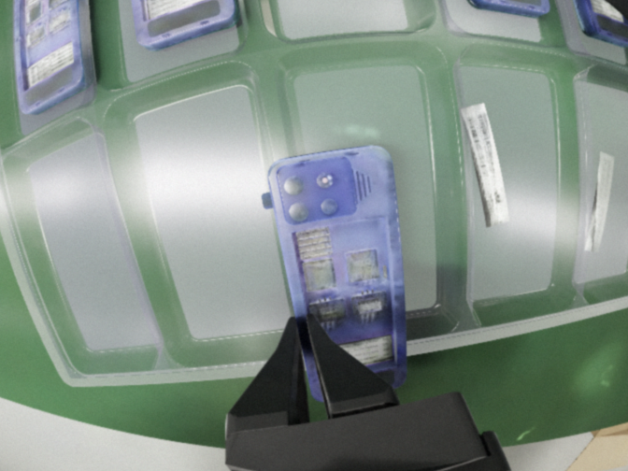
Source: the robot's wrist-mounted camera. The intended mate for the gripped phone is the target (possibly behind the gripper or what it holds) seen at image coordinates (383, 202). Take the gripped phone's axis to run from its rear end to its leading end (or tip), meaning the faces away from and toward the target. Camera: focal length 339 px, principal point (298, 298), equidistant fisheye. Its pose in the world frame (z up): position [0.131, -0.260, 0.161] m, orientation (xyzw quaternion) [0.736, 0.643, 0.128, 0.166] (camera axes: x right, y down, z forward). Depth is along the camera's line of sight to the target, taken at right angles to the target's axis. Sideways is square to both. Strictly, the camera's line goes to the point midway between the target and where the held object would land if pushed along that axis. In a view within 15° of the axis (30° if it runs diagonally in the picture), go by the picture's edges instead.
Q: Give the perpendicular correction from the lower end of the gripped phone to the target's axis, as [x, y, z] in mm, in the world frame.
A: [-37.4, 25.3, 0.0]
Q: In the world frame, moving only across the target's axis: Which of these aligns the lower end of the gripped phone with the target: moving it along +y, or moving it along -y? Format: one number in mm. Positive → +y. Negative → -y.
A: 25.3
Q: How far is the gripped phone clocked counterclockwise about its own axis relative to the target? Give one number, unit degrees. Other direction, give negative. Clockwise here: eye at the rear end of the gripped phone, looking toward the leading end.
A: 1
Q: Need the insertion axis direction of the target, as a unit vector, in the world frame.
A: [0.00, 0.00, -1.00]
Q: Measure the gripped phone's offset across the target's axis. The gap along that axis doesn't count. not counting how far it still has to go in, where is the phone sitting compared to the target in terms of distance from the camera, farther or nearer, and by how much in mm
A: farther, 23.4 mm
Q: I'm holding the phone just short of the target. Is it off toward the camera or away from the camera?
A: It's off away from the camera.
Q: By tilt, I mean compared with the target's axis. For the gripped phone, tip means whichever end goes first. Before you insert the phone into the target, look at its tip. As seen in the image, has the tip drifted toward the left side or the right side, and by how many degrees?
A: The left side, 3 degrees
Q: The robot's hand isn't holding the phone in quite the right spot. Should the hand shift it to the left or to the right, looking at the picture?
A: It should shift it to the right.
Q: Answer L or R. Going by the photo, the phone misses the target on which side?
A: L
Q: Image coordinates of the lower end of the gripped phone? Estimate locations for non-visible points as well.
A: (340, 282)
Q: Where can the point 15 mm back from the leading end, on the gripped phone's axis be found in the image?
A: (344, 294)
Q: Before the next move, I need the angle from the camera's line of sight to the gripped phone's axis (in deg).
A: 23°
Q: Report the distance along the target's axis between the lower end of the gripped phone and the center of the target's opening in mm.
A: Hard to tell from nearly end-on: about 0 to 6 mm. A side view would help.
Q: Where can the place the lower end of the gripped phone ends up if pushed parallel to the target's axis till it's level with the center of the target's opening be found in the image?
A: (339, 281)
